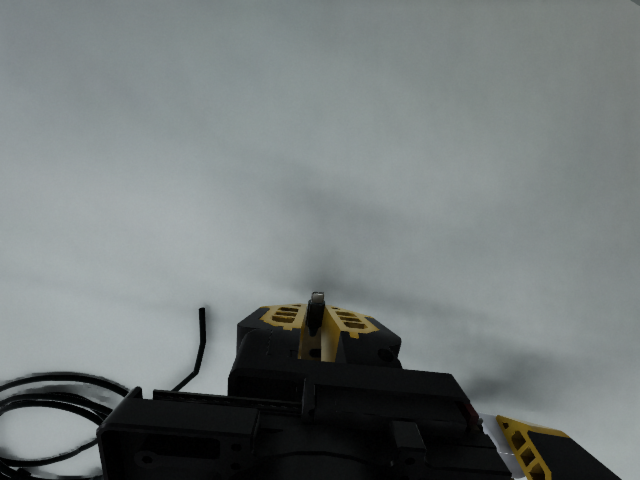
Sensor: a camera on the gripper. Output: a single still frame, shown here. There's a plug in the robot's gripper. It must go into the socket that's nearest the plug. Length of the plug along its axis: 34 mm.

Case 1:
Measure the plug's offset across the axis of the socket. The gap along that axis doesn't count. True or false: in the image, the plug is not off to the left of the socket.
False
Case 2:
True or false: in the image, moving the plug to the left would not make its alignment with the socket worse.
False
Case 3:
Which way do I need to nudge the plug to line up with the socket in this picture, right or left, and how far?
Right, 6.0 mm
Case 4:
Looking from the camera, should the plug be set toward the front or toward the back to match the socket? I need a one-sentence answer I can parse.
It should be set toward the front.
